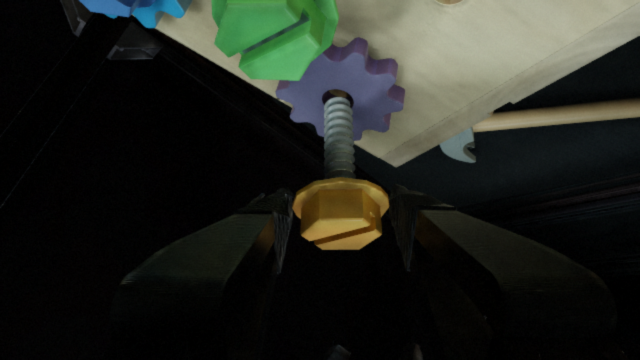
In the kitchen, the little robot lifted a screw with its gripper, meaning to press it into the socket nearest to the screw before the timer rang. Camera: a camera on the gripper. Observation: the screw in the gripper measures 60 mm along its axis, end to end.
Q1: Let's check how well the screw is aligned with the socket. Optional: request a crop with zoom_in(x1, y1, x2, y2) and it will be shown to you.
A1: zoom_in(260, 30, 410, 180)
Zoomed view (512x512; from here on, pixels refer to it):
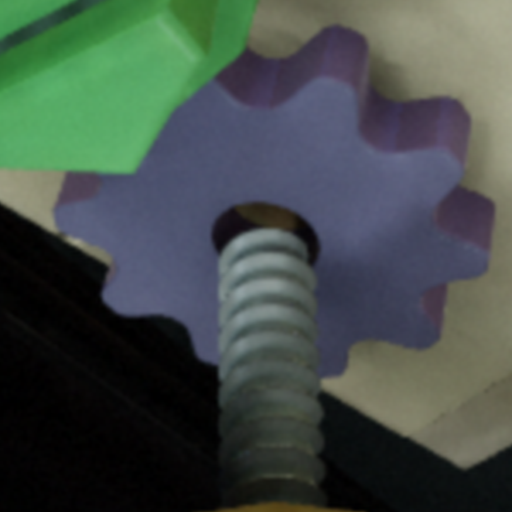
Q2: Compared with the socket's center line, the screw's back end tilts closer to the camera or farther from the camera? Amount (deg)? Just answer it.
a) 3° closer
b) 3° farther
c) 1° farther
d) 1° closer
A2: a
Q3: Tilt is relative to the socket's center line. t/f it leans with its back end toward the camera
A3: true
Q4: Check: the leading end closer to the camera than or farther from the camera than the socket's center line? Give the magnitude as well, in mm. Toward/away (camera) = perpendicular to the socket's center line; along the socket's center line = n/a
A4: 0.4 mm farther
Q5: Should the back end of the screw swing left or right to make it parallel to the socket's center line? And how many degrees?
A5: 10° left
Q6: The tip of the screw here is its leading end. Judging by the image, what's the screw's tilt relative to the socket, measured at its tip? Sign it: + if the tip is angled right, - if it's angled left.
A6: -10°
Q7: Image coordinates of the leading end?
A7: (264, 256)
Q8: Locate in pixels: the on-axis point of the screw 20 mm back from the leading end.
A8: (266, 385)
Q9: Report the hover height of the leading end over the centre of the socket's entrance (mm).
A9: 1.8
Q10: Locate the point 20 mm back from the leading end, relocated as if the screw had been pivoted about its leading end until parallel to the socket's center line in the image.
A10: (234, 385)
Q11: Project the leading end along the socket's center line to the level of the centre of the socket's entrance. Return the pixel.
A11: (266, 245)
